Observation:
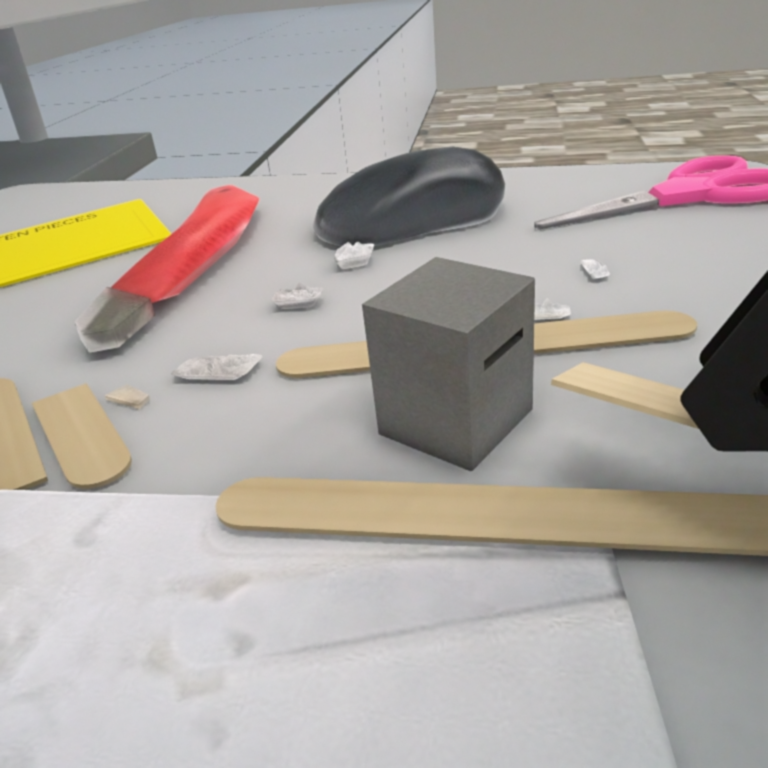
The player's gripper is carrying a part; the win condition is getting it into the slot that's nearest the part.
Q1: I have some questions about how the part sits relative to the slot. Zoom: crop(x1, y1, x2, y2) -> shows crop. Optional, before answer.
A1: crop(420, 230, 720, 530)
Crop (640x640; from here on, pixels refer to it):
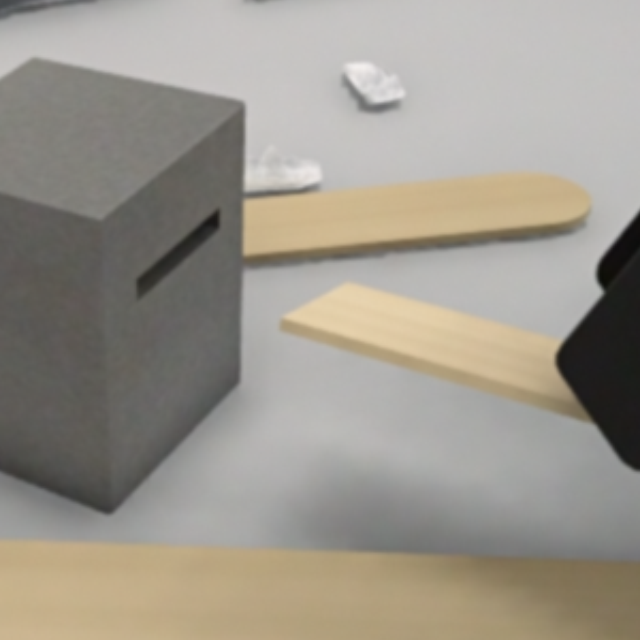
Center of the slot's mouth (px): (179, 253)
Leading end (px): (314, 305)
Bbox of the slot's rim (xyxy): [136, 206, 220, 302]
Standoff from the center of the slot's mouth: 19 mm
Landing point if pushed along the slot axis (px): (177, 266)
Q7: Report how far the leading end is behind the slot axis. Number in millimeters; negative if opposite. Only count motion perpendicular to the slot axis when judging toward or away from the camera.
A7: 0
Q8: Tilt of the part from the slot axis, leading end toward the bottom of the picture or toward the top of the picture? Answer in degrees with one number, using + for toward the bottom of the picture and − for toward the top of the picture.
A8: 0
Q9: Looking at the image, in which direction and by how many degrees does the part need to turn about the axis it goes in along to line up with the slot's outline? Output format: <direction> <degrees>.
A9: counterclockwise 15
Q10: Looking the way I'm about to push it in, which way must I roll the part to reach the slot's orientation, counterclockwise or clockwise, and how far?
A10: Counterclockwise, 15°.
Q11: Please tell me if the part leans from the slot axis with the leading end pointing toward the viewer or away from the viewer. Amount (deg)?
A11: 0°
